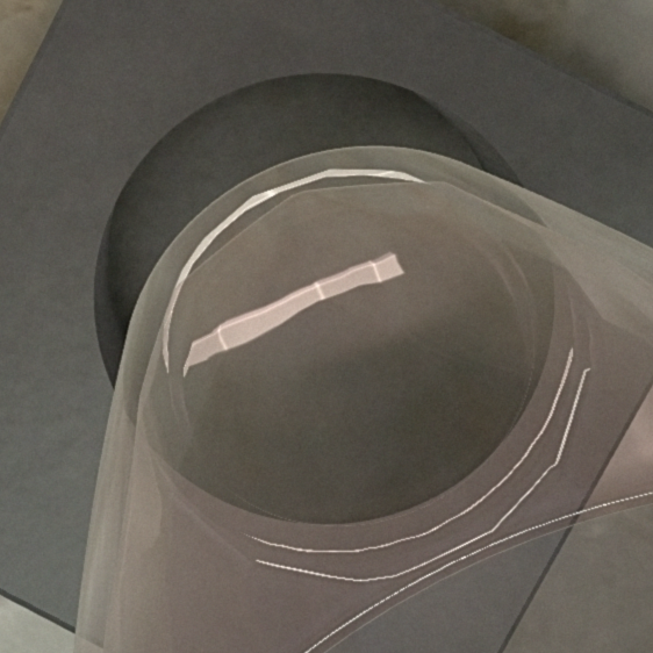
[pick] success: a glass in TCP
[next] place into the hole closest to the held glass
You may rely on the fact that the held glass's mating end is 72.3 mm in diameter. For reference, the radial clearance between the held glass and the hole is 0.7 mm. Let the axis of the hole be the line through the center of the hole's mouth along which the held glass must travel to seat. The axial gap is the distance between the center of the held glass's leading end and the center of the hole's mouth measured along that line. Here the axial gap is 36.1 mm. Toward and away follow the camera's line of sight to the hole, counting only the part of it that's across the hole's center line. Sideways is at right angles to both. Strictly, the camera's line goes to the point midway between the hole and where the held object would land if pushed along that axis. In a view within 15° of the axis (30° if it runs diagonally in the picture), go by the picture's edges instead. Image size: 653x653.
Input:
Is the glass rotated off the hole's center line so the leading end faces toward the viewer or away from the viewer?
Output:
Toward

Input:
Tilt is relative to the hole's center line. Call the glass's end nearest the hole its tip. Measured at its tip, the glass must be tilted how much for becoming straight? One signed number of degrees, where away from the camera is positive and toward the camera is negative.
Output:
+13°

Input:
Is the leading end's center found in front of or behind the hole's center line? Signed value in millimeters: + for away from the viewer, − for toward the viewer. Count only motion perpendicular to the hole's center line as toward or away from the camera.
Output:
-0.6

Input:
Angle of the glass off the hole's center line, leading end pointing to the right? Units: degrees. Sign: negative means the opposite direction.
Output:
-3

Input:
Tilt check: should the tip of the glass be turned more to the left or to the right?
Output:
right

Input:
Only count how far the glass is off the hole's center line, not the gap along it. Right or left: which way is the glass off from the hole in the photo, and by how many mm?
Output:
Right, 0.9 mm

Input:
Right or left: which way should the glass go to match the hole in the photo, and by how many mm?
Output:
Left, 0.9 mm
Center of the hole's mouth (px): (321, 301)
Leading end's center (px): (353, 362)
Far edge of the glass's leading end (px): (424, 545)
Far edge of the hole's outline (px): (406, 509)
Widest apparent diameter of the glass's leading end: 461 px
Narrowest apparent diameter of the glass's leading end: 409 px
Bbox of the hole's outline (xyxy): [93, 73, 554, 524]
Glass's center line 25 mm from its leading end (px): (407, 468)
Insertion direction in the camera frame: [0.06, -0.06, 1.00]
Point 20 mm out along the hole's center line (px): (335, 335)
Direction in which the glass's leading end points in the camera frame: [-0.07, -0.25, 0.97]
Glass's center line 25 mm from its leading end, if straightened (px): (380, 428)
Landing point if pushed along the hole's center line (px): (325, 296)
